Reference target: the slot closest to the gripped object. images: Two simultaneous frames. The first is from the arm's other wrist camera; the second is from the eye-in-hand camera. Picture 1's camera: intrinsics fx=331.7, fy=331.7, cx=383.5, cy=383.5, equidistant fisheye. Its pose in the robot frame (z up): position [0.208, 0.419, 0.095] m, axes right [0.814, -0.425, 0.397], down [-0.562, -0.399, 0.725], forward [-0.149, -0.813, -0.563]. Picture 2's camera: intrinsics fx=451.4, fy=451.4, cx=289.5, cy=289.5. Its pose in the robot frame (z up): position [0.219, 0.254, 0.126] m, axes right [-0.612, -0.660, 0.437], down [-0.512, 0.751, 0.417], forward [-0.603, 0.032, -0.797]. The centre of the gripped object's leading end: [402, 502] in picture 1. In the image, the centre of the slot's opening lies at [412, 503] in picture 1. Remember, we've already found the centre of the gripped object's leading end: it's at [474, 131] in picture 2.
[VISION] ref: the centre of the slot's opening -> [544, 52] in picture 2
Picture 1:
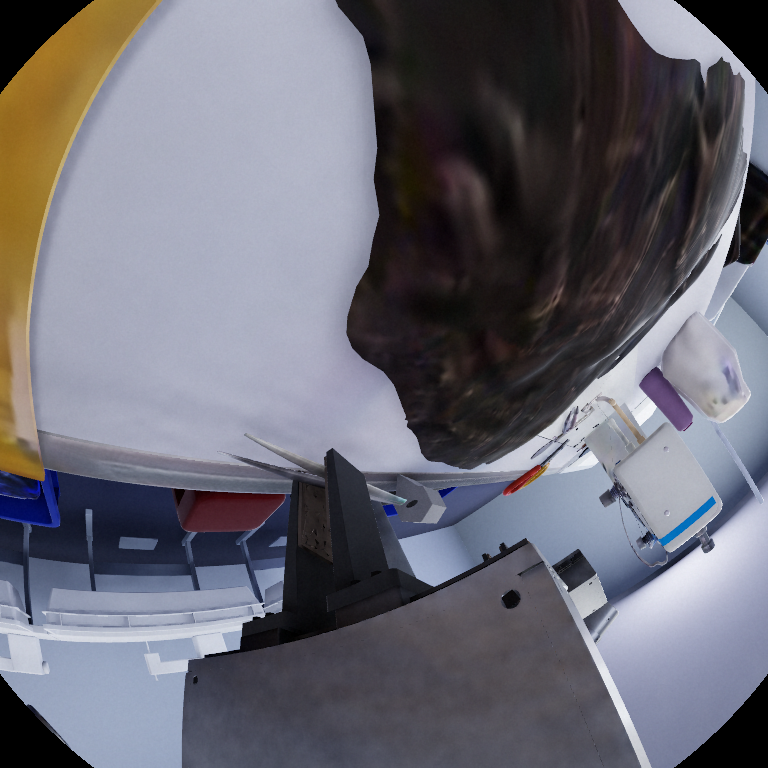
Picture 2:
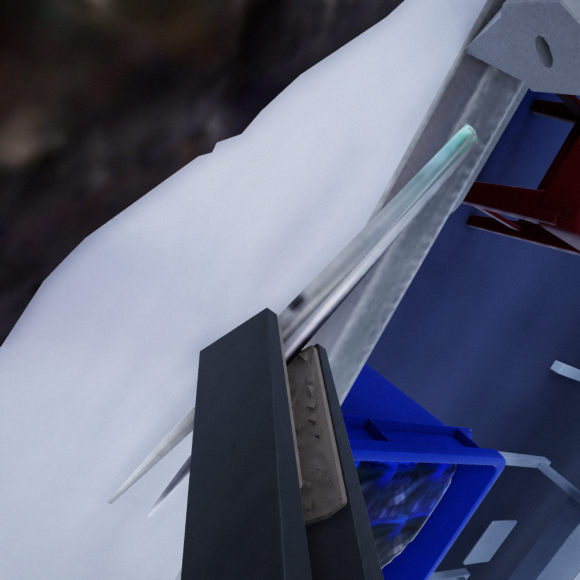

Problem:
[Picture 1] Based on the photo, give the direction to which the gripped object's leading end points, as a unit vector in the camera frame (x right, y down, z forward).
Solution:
[0.48, 0.43, 0.77]
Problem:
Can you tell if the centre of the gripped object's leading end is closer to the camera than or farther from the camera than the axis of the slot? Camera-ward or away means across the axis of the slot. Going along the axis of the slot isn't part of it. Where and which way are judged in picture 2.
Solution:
closer
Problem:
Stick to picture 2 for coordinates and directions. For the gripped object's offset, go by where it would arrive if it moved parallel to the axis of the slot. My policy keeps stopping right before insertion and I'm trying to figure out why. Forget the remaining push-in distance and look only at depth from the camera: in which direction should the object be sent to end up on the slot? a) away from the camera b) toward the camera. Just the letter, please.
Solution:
a
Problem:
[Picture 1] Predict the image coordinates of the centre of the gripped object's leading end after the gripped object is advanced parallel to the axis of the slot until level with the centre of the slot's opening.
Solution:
[417, 505]
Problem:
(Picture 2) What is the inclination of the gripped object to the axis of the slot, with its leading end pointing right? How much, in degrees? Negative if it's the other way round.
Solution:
1
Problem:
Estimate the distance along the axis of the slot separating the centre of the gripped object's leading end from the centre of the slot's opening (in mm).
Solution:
31.0
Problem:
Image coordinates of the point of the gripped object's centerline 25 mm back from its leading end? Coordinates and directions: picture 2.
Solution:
[409, 202]
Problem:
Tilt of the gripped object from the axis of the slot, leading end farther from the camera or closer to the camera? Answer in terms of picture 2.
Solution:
closer
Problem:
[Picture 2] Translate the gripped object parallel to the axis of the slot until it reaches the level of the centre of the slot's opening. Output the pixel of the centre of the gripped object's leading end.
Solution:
[552, 42]
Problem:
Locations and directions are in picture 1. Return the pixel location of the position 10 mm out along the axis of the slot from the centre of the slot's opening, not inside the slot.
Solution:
[407, 502]
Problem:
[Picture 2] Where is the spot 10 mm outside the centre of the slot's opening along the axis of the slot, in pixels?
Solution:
[519, 80]
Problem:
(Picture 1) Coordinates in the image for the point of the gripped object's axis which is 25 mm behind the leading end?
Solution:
[386, 497]
